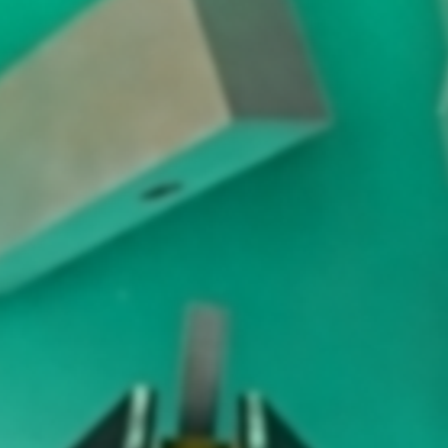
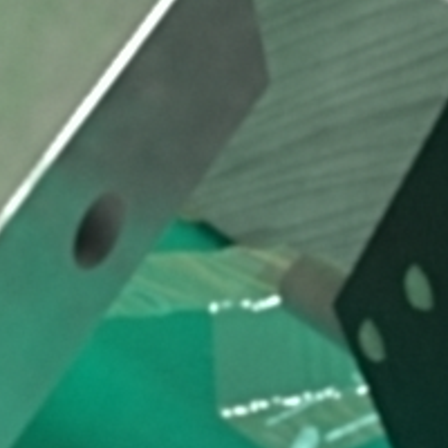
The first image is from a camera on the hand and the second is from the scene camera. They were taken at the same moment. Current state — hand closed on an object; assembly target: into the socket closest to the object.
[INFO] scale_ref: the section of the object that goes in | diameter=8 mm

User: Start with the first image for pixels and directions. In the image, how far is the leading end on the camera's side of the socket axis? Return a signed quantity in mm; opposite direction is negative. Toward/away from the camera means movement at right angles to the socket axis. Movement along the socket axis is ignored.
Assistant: 5.0

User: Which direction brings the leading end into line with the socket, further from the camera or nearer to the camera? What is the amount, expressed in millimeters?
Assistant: 5.0 mm further

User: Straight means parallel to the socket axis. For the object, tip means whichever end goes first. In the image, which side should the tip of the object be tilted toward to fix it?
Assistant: Left

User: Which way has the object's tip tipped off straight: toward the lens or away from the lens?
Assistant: Away from the lens, by 6°.

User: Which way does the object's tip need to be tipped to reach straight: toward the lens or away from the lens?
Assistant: Toward the lens, by 6°.

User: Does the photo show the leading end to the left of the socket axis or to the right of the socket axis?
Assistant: Right
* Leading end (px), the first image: [207, 308]
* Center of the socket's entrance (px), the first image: [160, 191]
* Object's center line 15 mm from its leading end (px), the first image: [200, 382]
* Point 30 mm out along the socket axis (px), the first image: [202, 328]
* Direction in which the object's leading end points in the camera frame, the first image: [0.08, -0.98, 0.21]
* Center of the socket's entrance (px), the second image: [99, 231]
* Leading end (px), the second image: [303, 283]
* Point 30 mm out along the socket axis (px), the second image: [304, 338]
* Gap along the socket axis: 26.8 mm
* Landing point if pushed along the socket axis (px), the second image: [118, 189]
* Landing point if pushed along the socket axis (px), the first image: [169, 183]

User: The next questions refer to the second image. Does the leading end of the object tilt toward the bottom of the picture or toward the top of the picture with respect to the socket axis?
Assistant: Up

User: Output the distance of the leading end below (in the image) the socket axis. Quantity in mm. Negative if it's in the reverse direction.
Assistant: -5.5

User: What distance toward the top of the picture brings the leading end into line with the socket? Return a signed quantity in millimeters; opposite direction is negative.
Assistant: -5.5
